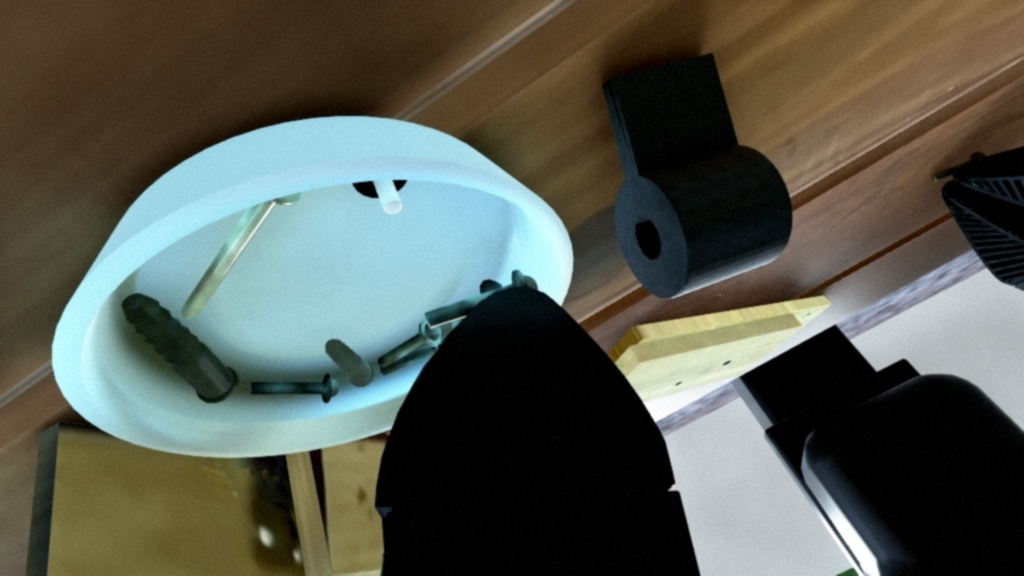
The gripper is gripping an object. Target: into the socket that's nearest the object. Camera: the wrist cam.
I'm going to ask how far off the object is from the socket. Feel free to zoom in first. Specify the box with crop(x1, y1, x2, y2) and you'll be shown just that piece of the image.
crop(360, 130, 720, 490)
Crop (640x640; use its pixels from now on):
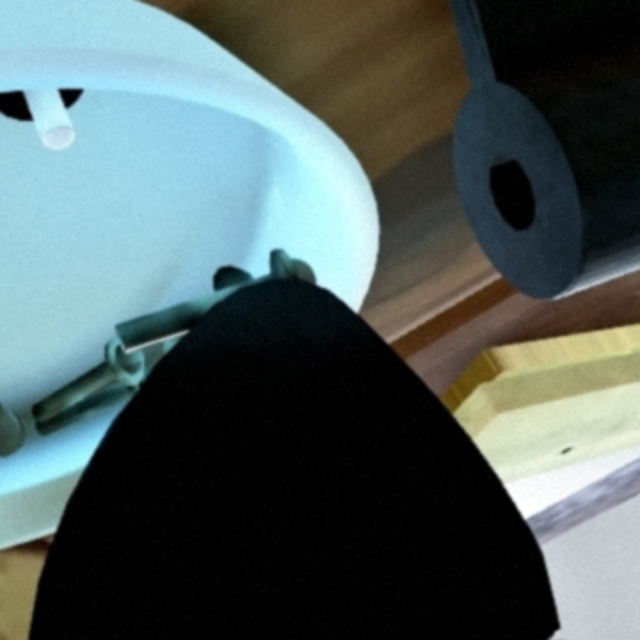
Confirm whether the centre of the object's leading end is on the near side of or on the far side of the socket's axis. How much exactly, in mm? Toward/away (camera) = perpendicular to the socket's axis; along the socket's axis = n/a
0 mm
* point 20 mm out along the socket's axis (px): (360, 243)
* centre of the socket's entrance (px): (511, 192)
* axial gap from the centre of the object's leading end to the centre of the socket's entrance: 27 mm
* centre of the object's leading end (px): (314, 274)
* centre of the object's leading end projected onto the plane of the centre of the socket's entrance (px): (517, 206)
